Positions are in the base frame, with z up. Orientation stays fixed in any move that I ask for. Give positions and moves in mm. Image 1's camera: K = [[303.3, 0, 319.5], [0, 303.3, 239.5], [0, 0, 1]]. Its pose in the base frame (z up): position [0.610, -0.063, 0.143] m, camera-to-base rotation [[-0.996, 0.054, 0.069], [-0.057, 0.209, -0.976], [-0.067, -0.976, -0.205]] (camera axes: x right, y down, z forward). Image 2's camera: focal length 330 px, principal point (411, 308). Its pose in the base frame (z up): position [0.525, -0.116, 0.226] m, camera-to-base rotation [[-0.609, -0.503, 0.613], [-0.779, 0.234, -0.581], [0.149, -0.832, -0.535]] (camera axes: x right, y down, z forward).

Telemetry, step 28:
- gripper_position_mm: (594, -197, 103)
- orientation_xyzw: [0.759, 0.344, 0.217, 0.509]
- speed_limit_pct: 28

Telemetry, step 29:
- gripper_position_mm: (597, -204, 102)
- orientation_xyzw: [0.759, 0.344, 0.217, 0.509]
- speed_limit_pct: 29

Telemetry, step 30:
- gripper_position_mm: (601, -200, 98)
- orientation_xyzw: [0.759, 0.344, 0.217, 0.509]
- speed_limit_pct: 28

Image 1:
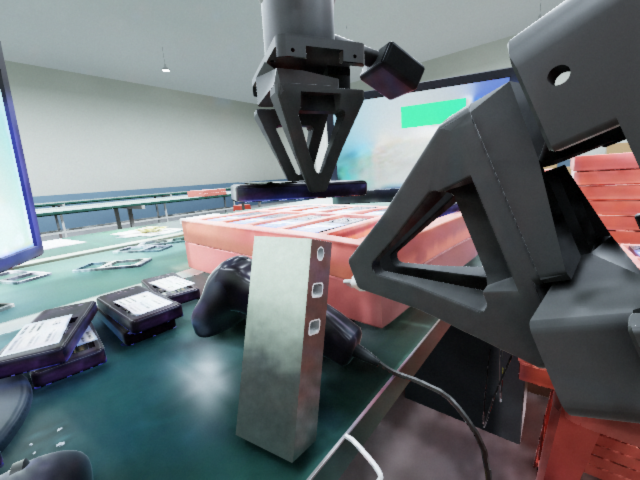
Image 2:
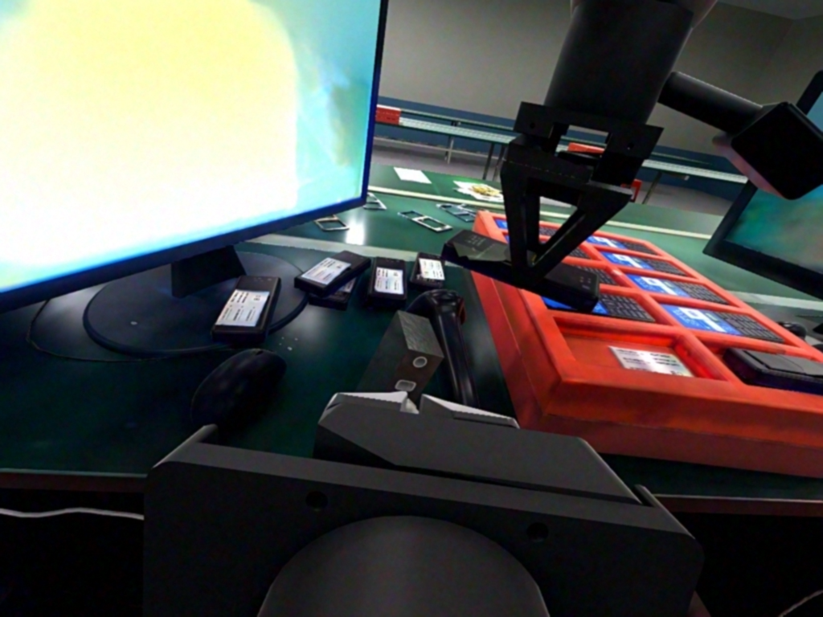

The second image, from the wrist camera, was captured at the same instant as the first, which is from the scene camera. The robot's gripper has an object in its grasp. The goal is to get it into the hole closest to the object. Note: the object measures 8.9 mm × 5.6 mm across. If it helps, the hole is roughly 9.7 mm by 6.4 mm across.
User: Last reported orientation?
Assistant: [0.759, 0.344, 0.217, 0.509]

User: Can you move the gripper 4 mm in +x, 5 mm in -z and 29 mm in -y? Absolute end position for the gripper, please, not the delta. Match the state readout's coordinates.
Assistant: (605, -229, 93)
